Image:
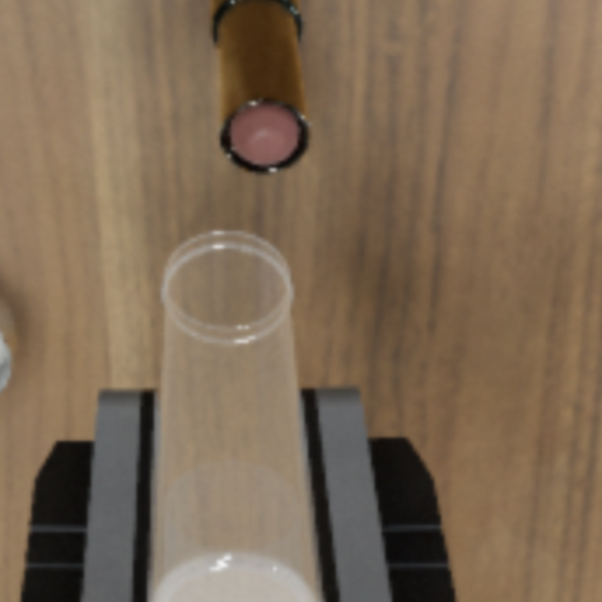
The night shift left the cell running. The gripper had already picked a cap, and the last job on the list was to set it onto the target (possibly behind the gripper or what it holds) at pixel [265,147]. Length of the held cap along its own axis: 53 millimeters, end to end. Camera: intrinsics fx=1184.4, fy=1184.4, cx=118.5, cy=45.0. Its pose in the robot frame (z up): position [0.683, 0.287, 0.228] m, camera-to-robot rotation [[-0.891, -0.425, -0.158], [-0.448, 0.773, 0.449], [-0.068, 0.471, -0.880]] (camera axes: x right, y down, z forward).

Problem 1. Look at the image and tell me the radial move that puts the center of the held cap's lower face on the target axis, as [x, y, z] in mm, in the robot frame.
[-5.1, -4.7, 0.0]
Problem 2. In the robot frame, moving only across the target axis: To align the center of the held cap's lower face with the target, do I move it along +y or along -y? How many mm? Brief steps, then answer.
Move right ≈ 6.8 mm, along [-0.85, -0.53, 0.00]
Move farther from the camera ≈ -1.3 mm, along [-0.53, 0.85, 0.00]
y: 6.8 × -0.53 + -1.3 × 0.85 = -4.7 mm
Answer: -y, 4.7 mm
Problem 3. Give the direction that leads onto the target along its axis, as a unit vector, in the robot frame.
[0.00, 0.00, -1.00]
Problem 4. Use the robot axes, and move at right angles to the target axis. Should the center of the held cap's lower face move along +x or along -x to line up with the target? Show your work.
Move right ≈ 6.8 mm, along [-0.85, -0.53, 0.00]
Move farther from the camera ≈ -1.3 mm, along [-0.53, 0.85, 0.00]
x: 6.8 × -0.85 + -1.3 × -0.53 = -5.1 mm
Answer: -x
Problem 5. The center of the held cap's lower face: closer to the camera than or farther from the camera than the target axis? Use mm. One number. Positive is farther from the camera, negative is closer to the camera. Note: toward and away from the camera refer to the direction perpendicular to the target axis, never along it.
+1.3
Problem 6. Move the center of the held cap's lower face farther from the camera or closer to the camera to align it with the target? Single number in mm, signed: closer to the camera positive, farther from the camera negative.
+1.3
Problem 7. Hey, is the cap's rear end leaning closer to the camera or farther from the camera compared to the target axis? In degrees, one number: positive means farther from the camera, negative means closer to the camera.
+1
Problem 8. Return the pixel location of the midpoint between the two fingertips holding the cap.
x=230, y=483
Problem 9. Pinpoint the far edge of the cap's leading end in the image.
x=229, y=329
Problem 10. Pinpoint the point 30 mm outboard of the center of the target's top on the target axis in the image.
x=274, y=262
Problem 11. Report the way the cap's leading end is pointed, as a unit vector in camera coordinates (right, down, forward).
[0.06, -0.49, 0.87]
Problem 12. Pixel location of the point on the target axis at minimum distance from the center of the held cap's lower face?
x=274, y=272
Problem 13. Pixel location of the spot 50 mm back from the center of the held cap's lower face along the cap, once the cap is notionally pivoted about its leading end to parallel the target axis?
x=232, y=587
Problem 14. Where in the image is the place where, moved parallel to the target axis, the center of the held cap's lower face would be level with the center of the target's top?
x=224, y=156
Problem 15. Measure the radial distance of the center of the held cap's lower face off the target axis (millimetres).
7.0 mm
